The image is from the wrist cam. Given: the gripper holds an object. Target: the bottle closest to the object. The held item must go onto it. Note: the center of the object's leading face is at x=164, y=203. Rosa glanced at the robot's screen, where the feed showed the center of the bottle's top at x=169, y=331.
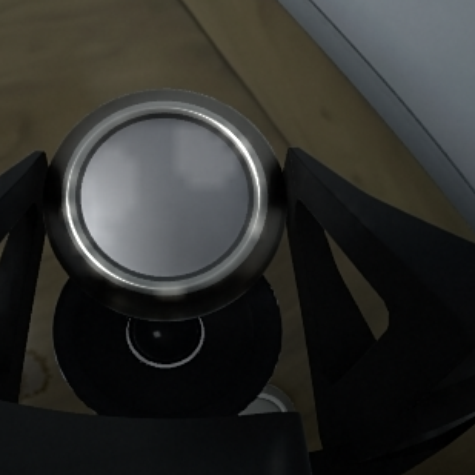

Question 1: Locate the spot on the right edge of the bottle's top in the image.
x=284, y=325
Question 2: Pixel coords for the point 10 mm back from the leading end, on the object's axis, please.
x=164, y=195
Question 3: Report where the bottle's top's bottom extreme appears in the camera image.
x=169, y=437
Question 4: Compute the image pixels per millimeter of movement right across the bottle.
4.0
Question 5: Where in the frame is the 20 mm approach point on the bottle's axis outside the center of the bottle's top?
x=176, y=331
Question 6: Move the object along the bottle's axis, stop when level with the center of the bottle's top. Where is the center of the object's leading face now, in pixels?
x=163, y=209
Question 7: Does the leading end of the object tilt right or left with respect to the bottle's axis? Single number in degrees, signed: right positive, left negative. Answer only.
4
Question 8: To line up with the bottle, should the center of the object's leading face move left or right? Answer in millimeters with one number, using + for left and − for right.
-2
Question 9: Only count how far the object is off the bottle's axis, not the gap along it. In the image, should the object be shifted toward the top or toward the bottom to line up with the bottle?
Toward the bottom
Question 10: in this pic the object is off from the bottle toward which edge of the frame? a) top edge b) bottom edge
a
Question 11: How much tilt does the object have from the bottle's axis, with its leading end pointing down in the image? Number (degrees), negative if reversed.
-6
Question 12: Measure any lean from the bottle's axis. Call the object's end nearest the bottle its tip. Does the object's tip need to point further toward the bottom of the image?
Yes
